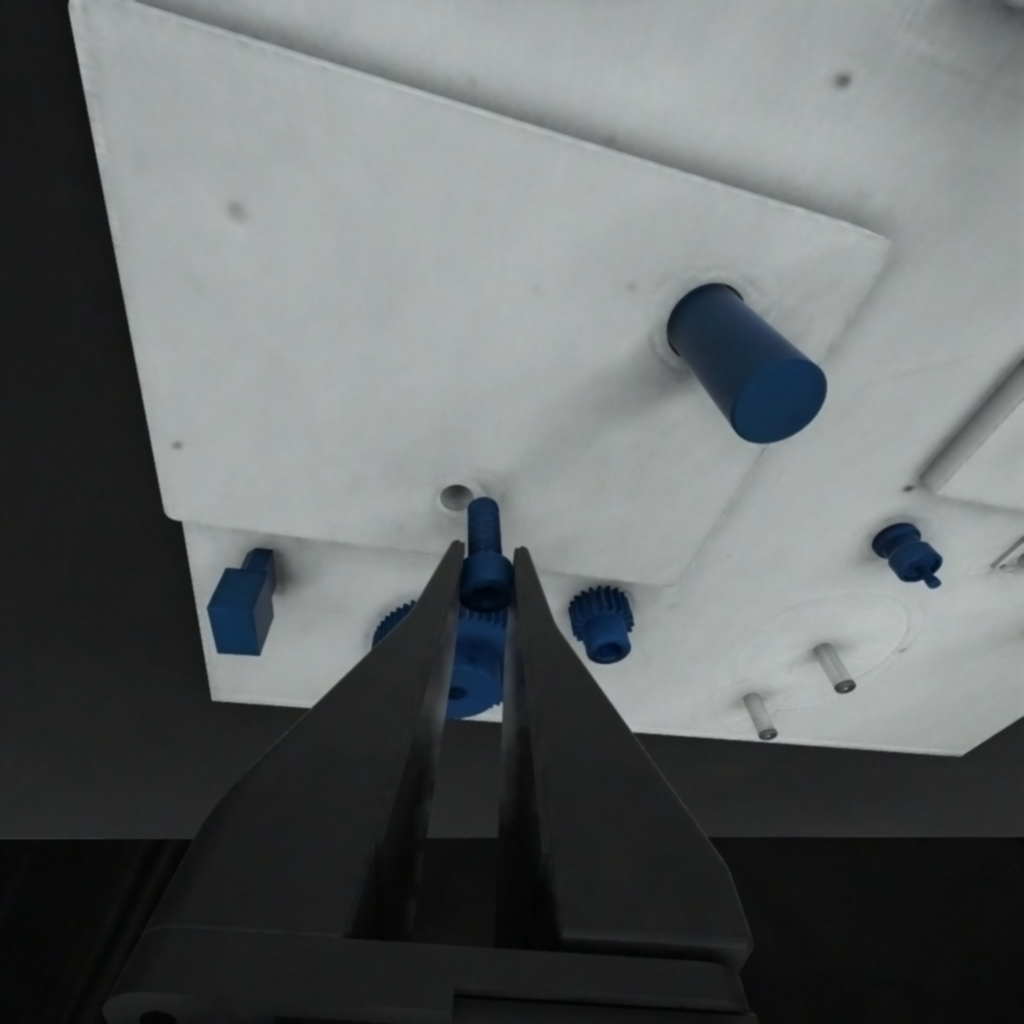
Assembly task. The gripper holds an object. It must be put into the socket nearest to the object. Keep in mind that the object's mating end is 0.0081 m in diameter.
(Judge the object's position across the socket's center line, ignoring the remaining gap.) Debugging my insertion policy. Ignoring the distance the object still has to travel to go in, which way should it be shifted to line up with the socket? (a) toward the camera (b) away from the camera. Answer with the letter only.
b

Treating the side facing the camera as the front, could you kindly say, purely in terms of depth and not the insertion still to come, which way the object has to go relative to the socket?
Toward the back

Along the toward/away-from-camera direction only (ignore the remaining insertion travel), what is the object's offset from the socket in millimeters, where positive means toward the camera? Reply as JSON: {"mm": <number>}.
{"mm": 2}

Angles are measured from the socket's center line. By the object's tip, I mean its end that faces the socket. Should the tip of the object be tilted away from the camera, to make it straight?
Yes

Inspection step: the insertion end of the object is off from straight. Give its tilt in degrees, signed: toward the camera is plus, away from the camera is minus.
4°

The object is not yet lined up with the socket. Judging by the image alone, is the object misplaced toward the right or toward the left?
Toward the right

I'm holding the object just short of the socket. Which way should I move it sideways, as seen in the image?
Left.
